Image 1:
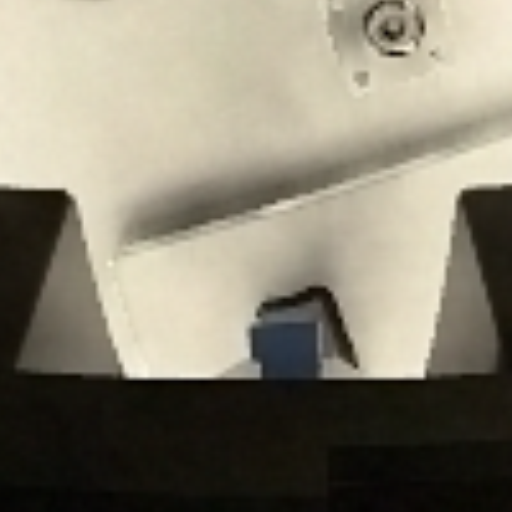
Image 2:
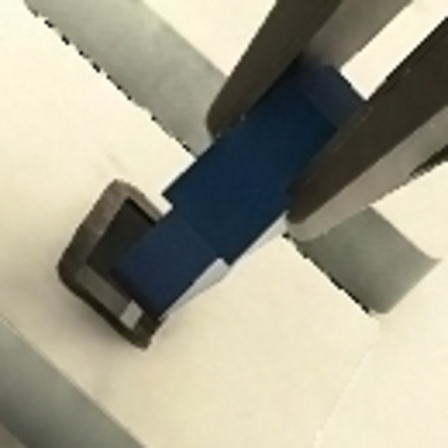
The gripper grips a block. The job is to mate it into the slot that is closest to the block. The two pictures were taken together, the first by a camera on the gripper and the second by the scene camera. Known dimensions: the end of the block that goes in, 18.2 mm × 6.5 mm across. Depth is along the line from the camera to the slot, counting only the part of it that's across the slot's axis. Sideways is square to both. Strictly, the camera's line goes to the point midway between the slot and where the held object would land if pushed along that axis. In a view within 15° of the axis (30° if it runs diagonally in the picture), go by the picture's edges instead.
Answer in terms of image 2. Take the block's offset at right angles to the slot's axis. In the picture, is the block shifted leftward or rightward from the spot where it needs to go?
It's shifted rightward.
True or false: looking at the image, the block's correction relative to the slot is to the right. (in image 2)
False
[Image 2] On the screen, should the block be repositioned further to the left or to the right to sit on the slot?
It should be repositioned further to the left.
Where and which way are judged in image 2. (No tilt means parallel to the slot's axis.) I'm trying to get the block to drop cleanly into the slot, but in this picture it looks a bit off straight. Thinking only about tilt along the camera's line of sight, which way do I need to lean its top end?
Toward the camera
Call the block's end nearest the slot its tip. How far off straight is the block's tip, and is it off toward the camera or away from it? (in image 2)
4°, toward the camera
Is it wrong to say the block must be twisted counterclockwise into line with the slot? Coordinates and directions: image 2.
No
